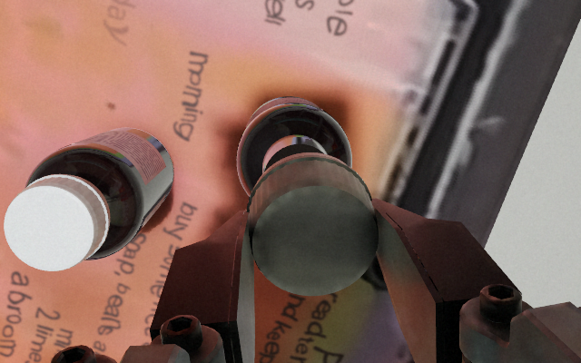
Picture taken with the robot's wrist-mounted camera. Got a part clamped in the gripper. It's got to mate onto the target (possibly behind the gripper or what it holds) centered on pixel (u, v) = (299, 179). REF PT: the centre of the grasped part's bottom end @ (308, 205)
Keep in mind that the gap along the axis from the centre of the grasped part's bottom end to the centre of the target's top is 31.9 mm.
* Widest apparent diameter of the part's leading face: 116 px
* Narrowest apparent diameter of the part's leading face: 103 px
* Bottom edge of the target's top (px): (299, 214)
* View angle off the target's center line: 11 deg
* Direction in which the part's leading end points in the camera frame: [-0.06, -0.40, 0.92]
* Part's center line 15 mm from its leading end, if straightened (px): (312, 221)
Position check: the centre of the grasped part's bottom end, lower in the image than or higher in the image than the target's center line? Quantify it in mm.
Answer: Lower, 0.4 mm
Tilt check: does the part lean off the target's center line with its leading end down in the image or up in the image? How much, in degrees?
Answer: Up, 12 deg
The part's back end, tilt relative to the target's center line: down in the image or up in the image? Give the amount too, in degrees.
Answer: Down, 12 deg
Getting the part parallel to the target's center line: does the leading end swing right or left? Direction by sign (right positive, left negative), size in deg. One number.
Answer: 1
